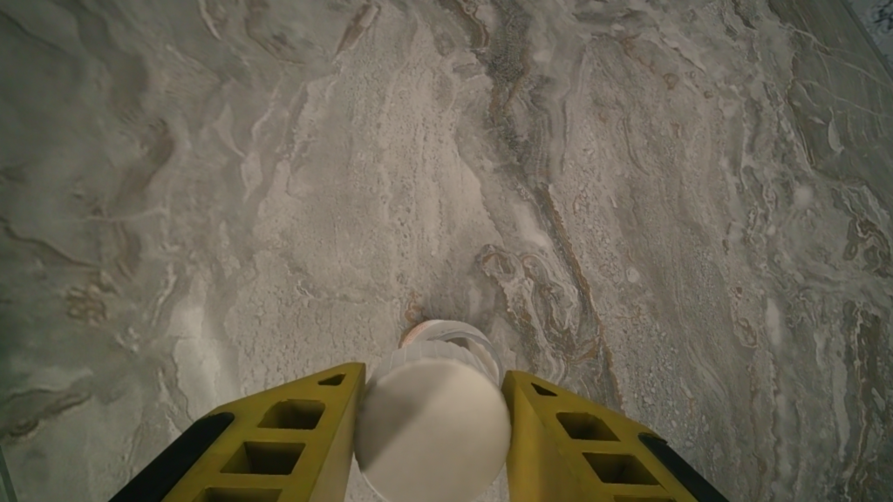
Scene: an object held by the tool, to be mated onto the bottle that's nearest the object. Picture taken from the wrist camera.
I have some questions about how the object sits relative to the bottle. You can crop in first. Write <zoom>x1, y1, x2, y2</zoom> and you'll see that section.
<zoom>250, 212, 540, 502</zoom>
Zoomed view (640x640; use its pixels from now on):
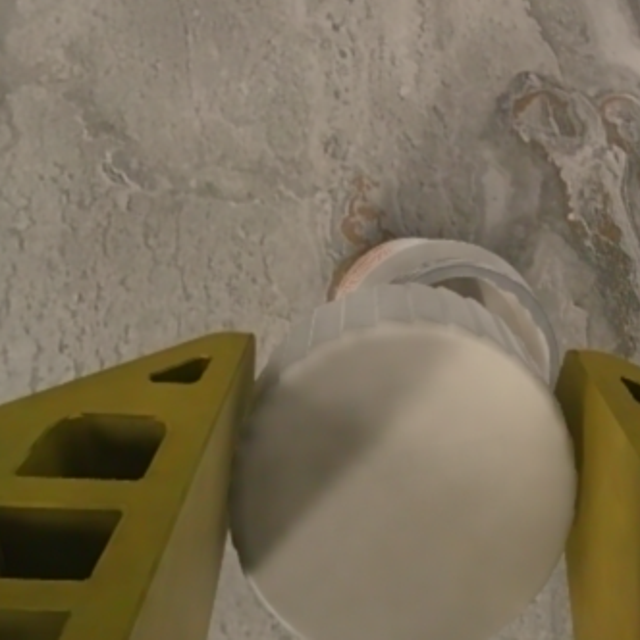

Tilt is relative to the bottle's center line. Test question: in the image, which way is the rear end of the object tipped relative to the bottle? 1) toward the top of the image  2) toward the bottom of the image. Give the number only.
2

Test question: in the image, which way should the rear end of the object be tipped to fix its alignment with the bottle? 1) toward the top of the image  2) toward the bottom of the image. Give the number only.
1

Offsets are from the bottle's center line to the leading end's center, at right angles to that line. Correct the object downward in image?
No

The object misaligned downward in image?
Yes
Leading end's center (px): [399, 434]
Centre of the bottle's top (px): [464, 367]
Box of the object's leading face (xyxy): [243, 282, 550, 587]
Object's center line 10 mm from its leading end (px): [403, 472]
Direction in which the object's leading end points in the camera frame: [-0.09, -0.01, 1.00]
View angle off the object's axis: 25°
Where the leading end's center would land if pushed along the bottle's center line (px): [381, 390]
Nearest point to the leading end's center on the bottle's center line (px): [504, 404]
